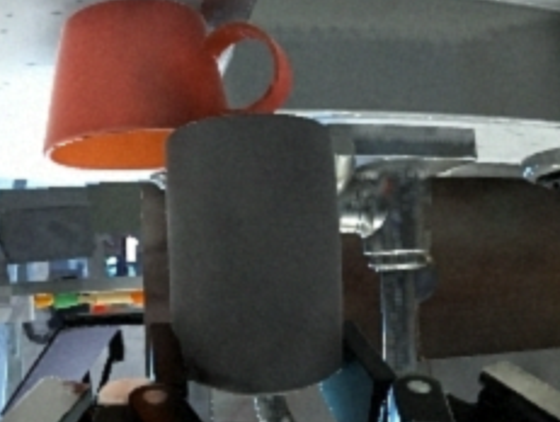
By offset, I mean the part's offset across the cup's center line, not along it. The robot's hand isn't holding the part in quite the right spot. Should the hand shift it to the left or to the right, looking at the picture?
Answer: It should shift it to the left.
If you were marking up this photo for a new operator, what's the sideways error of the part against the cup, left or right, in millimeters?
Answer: Right, 29.9 mm
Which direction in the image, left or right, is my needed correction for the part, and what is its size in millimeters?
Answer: Left, 29.9 mm
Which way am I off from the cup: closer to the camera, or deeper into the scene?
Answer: Closer to the camera.
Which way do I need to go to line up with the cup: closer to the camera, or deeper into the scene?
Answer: Deeper into the scene.
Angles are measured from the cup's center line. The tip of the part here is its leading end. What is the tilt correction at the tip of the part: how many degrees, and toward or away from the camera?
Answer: 3° toward the camera
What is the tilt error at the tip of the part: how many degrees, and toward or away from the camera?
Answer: 3° away from the camera
